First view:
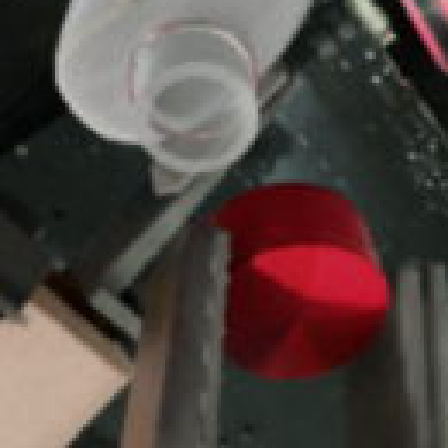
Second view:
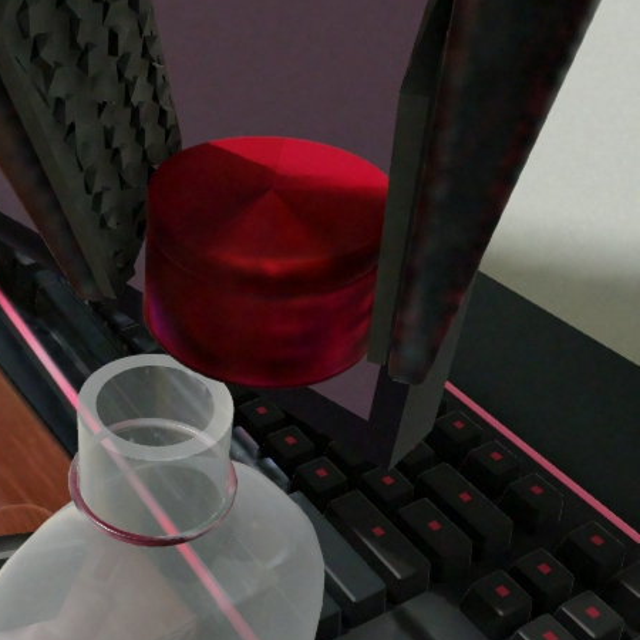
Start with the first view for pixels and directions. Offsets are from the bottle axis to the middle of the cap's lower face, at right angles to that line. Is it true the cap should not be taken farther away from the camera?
Yes

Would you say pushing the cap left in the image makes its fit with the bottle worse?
No
